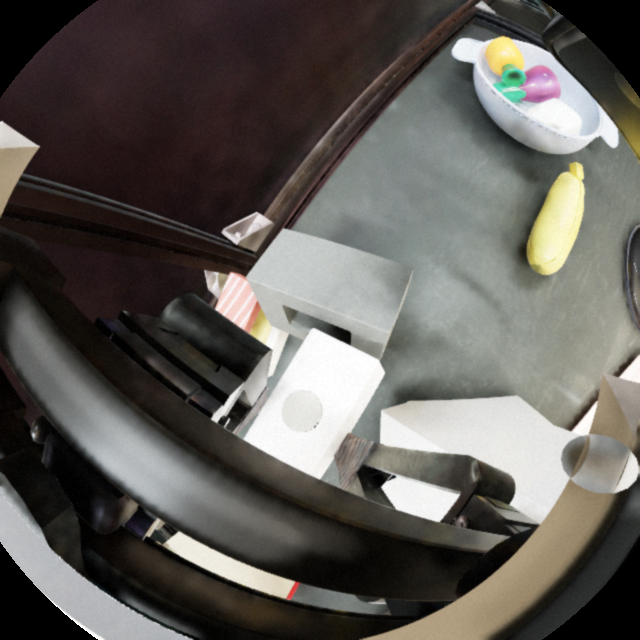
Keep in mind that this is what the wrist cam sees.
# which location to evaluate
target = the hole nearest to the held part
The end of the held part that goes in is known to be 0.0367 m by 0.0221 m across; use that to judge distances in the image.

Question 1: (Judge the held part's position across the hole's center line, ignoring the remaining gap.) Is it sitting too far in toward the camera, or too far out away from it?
Too far in toward the camera
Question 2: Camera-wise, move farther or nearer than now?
Farther
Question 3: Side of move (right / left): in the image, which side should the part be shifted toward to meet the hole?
Left
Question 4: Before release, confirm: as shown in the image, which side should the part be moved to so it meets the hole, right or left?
Left
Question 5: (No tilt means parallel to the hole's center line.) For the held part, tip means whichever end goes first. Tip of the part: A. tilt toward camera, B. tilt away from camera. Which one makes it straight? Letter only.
B
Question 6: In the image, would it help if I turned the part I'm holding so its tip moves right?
No
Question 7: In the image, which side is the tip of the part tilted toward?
Right
